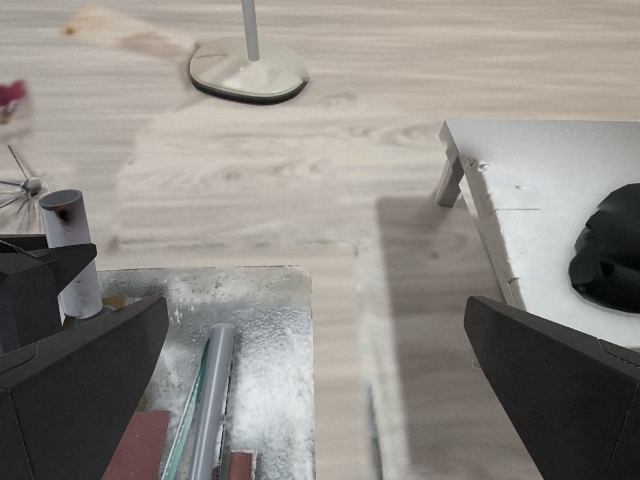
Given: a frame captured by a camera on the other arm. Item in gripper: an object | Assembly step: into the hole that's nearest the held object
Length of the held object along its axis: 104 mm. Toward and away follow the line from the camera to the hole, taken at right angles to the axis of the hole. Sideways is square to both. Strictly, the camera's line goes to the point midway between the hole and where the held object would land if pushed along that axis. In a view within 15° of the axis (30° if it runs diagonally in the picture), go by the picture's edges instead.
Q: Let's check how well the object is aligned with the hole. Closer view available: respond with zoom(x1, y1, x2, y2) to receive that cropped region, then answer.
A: zoom(0, 160, 210, 370)
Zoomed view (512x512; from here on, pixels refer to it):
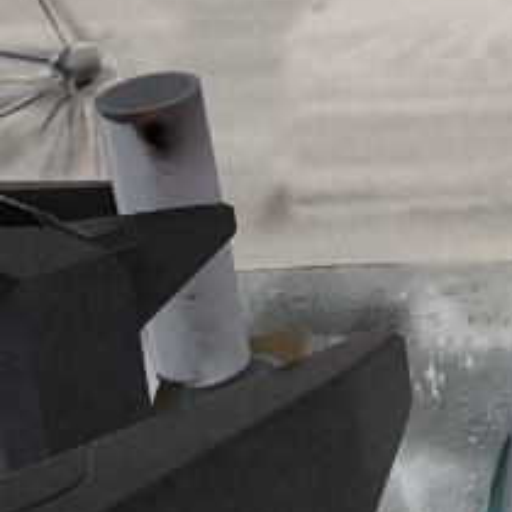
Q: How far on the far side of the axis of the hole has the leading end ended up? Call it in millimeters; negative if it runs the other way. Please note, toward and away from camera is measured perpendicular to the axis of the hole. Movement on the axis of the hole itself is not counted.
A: 15
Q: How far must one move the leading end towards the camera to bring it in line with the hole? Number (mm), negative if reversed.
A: 15
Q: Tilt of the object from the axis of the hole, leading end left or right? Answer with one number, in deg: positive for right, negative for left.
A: 0
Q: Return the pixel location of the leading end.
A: (203, 364)
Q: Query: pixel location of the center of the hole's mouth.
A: (229, 383)
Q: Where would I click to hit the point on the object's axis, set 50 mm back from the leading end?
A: (178, 238)
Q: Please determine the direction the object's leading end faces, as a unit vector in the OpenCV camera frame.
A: [-0.07, 0.92, 0.38]
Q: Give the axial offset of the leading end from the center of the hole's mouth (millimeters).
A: 1 mm
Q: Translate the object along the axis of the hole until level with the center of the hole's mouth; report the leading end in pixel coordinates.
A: (204, 367)
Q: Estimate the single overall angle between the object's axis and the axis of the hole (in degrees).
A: 1°
